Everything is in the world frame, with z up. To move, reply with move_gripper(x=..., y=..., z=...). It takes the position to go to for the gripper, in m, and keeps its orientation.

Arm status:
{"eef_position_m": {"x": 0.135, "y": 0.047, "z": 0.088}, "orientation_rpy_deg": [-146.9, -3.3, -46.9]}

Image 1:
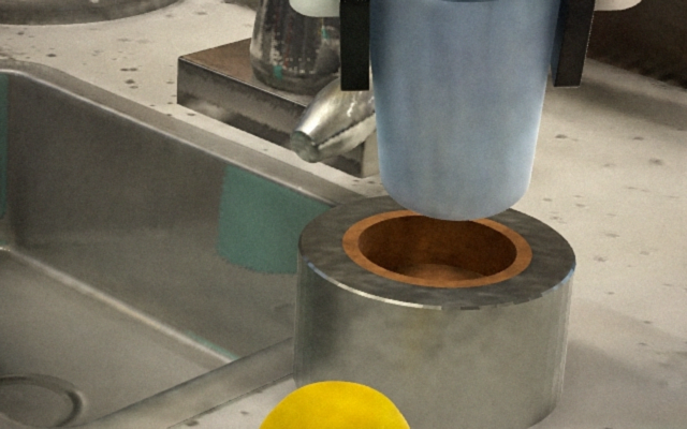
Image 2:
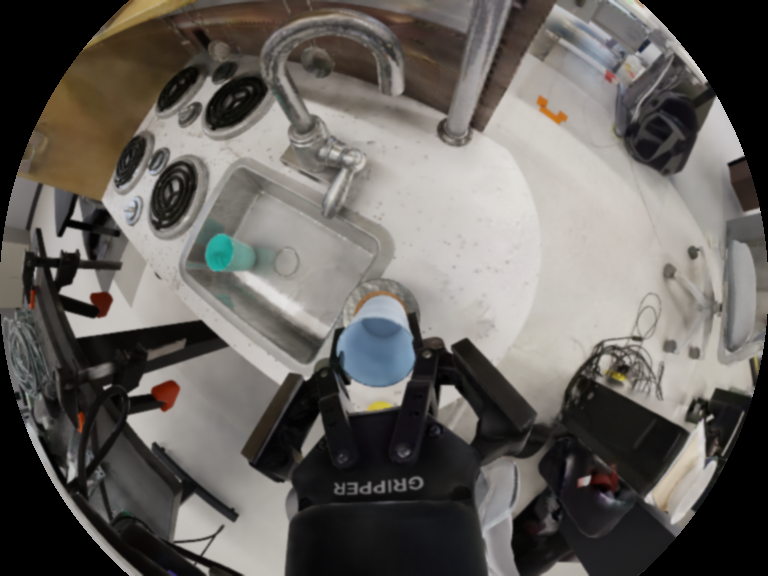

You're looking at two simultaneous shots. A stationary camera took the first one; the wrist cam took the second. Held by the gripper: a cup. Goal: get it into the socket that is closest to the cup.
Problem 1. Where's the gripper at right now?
{"x": 0.135, "y": 0.047, "z": 0.088}
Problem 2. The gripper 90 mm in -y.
move_gripper(x=0.135, y=-0.043, z=0.088)
